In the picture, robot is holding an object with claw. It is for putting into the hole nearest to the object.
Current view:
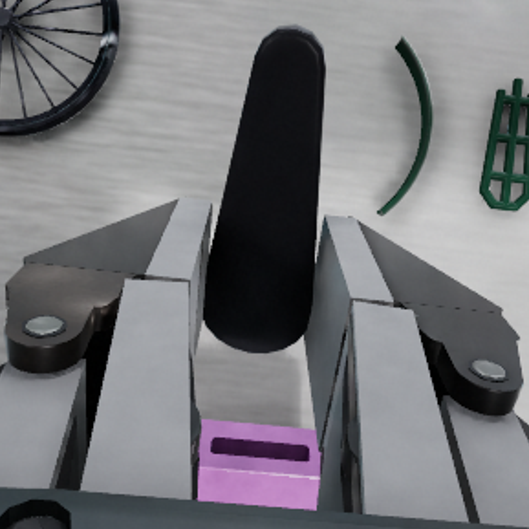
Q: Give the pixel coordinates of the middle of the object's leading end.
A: (250,348)
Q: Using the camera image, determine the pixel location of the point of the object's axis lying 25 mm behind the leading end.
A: (263,252)
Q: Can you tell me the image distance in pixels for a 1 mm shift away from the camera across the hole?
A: 2.6
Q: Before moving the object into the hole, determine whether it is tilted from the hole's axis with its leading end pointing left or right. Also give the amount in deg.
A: 1.2° left
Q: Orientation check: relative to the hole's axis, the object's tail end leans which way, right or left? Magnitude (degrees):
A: 1.2° right
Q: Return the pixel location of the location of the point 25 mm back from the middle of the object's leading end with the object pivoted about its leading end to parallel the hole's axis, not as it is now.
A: (262,240)
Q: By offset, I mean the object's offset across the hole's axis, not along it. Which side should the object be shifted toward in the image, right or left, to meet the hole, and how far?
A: Right, 5.2 mm
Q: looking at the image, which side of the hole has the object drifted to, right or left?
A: left
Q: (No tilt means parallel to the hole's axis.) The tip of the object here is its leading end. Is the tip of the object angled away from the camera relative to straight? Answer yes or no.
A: yes
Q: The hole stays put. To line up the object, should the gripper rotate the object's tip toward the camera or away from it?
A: Rotate the tip 12.1° toward the camera.
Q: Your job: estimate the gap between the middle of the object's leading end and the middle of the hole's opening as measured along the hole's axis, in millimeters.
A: 33.5
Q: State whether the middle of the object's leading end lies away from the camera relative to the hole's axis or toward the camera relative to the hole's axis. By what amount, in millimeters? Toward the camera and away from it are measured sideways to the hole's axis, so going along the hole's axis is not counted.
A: 7.8 mm toward
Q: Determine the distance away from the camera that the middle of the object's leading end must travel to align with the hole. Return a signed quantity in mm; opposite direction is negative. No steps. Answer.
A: 7.8
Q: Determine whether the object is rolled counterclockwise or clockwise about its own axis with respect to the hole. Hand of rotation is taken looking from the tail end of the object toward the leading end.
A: clockwise
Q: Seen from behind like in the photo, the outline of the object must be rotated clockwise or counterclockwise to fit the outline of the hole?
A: counterclockwise
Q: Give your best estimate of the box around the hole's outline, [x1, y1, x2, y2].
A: [209, 436, 310, 462]
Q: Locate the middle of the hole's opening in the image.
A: (260,449)
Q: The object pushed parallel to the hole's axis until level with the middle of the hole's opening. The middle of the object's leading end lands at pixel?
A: (237,468)
